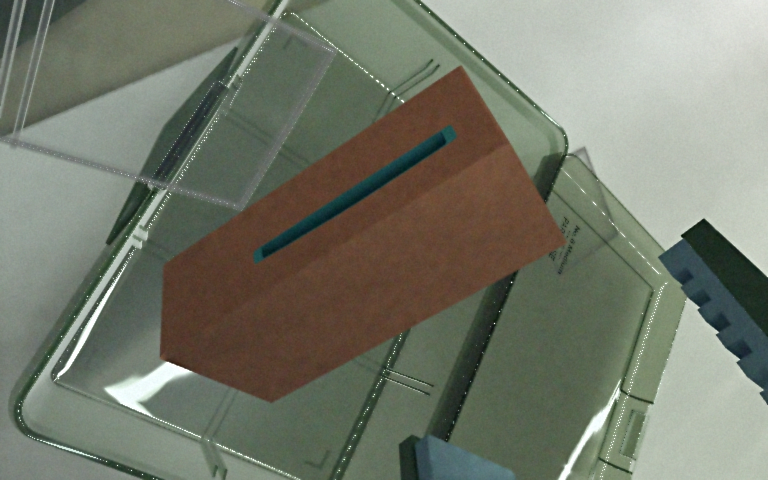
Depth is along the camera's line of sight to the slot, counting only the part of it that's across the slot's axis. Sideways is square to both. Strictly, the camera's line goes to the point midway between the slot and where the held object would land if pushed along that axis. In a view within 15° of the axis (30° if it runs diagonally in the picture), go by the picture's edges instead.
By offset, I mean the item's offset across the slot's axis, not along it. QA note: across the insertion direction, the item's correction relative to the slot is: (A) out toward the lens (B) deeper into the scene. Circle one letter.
A

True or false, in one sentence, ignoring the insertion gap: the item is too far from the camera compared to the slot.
True, it is too far from the camera.

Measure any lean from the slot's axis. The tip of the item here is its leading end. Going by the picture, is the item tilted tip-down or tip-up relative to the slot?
tip-up

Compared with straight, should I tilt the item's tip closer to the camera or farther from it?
Farther from the camera.

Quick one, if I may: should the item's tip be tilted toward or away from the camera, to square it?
Away
